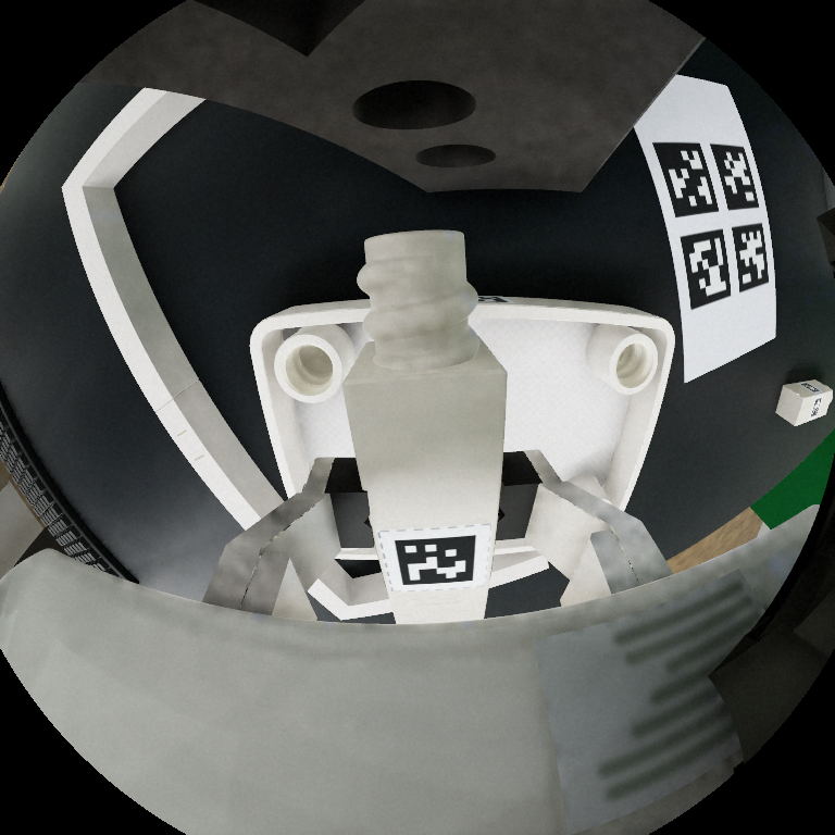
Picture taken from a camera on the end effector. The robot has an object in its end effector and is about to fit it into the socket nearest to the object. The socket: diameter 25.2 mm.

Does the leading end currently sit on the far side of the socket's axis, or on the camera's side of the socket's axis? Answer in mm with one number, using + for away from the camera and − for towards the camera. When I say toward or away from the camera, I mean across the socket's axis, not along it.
-0.5
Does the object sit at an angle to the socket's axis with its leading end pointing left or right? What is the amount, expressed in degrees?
1.2° left
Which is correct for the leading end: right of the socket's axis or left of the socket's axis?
Left
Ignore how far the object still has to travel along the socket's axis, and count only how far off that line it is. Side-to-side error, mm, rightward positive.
-1.7 mm
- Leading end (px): [413, 235]
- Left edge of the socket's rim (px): [352, 114]
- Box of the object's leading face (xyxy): [364, 229, 463, 240]
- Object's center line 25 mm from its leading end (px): [422, 351]
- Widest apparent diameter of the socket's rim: 124 px
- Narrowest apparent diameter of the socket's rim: 49 px
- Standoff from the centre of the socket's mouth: 29.3 mm
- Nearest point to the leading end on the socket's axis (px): [422, 235]
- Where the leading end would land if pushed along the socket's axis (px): [406, 108]
